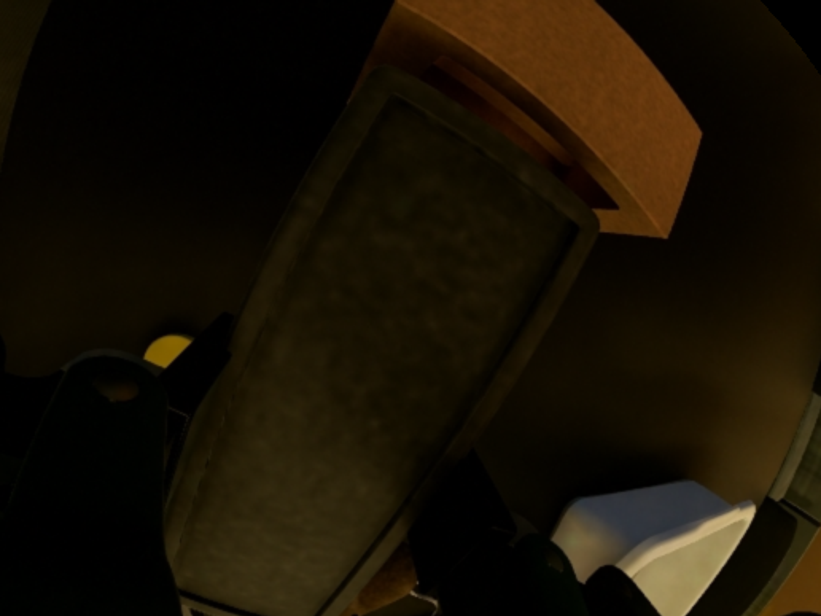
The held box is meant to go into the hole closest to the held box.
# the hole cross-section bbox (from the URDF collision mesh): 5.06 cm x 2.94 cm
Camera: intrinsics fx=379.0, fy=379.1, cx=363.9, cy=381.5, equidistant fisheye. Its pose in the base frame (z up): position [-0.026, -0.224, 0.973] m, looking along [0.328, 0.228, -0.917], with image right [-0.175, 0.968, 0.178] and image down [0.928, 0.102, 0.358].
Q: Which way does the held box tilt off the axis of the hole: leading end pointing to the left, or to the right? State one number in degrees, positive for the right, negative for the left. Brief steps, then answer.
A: Leading end at (475, 152)
50 mm back along its center line: (354, 370)
If it were straight, that would be at (352, 369)
The difference has a component of 2.5 px to the right
At about 5.1 px/mm, that's 2.5 / 5.1 = 0.5 mm
Its tail end leans asin(0.5 / 50) = 1° that way, so its leading end points to the left
Answer: -1
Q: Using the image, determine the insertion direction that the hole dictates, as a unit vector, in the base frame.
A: [-0.95, 0.32, 0.00]
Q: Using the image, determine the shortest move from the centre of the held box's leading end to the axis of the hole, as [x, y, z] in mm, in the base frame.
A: [2.6, 7.6, -7.3]
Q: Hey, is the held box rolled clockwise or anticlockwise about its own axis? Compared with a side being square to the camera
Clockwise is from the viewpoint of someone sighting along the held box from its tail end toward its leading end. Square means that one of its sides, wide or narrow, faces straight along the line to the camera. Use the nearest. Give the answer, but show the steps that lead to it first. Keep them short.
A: Across its leading end, its midline runs from (366, 88) to (562, 220)
Square to the camera, that would run from (365, 101) to (577, 217)
So it's rolled about 14° clockwise
Answer: Clockwise
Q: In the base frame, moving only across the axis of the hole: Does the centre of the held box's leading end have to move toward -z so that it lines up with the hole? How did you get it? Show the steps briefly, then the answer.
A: Move to the right ≈ 5.3 mm, along [0.31, 0.90, 0.32]
Move away from the viewer ≈ 9.5 mm, along [0.10, 0.31, -0.95]
z: 5.3 × 0.32 + 9.5 × -0.95 = -7.3 mm
Answer: Yes
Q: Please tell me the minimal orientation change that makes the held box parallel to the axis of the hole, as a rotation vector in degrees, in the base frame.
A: [0, 0, -1]
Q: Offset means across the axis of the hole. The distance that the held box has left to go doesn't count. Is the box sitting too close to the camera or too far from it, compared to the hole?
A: Too close
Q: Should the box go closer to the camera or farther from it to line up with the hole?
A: Farther
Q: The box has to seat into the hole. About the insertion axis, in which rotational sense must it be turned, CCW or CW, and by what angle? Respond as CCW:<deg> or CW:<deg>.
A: CW:3
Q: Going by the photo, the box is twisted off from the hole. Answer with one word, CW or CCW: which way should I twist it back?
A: CW
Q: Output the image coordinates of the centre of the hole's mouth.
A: (508, 145)
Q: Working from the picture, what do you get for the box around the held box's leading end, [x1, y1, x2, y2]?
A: [357, 54, 605, 222]
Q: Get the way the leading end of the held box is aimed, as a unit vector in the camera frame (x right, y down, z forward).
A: [0.47, -0.85, -0.24]
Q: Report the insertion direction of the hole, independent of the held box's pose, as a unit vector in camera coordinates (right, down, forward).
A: [0.48, -0.85, -0.24]
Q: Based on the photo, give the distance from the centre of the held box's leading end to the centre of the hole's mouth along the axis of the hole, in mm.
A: 10.6
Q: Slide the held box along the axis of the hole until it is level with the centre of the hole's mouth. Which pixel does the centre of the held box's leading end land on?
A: (496, 115)
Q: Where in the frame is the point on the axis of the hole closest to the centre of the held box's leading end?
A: (488, 179)
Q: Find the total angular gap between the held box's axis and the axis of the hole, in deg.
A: 1
